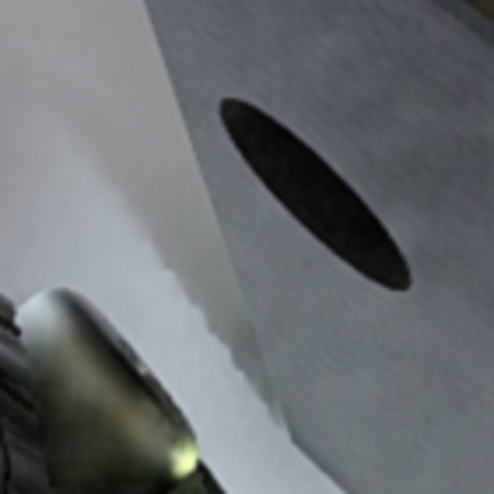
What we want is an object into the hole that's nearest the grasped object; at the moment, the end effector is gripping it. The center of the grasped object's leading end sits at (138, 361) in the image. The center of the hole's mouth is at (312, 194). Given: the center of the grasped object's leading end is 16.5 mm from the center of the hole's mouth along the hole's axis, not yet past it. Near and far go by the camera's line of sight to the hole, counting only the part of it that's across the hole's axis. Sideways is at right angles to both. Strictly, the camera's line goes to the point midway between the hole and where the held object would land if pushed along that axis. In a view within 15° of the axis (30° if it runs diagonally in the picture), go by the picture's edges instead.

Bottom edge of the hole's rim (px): (407, 290)
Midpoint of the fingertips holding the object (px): (54, 383)
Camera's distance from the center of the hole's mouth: 13.4 cm
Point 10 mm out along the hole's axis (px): (206, 297)
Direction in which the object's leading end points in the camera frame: [0.76, -0.65, 0.00]
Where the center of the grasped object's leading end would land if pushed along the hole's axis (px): (319, 185)
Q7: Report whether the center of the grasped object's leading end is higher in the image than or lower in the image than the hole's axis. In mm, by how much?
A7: Higher, 0.1 mm
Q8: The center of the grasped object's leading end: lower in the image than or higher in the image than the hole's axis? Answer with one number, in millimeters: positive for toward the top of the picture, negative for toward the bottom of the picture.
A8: 0.1
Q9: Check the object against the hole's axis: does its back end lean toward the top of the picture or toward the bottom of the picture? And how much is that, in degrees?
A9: Up, 4.0°
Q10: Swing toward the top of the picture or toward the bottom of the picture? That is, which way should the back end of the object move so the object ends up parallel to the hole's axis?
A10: Down
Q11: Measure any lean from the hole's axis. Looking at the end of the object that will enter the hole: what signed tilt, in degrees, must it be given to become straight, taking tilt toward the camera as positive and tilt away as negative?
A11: -10.9°
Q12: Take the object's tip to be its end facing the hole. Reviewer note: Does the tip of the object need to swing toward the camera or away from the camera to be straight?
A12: The tip needs to swing 10.9° away from the camera.
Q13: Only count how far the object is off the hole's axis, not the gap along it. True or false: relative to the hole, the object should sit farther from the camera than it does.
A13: True
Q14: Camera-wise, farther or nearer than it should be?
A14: Nearer
